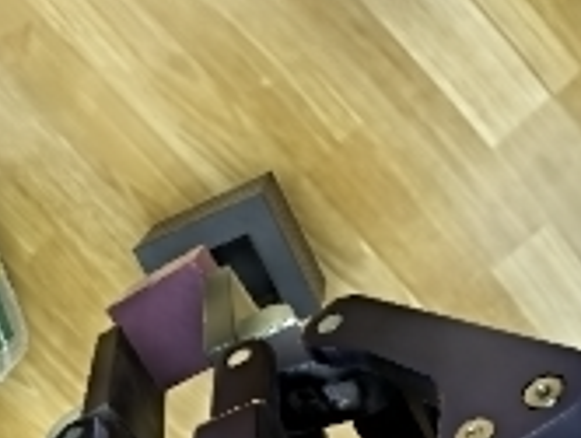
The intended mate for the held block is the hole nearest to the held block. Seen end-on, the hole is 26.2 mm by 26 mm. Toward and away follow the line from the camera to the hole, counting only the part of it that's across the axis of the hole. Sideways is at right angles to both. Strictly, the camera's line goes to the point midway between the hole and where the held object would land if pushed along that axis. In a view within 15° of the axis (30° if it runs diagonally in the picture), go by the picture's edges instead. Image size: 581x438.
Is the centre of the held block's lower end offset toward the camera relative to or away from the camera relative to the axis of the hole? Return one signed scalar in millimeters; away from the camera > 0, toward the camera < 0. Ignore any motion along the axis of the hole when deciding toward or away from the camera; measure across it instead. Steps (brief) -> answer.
Leading end at (188, 305), hole at (229, 284)
Gap along the axis ≈ 32.7 mm
Pushed straight in, it lands at (211, 263)
Its miss has a component of 11.0 px toward the camera
Scale that way ≈ 2.89 px/mm
Offset = 11.0 / 2.89 = 3.8 mm
=> -3.8

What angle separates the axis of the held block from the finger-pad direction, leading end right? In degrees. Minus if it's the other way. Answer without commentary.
0

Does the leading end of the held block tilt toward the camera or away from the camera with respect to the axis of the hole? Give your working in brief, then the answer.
If it were straight, the held block would be seen about 27° from end-on
It's seen about 15° from end-on
Its rear end leans 27 - 15 = 12° toward the camera, so its leading end points away from the camera
=> away

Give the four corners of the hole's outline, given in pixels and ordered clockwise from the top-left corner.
(174, 264), (247, 233), (284, 304), (212, 333)

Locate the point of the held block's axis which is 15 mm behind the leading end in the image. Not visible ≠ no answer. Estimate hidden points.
(181, 318)

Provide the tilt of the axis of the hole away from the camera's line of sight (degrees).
24

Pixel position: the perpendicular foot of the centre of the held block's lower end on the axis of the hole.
(209, 329)
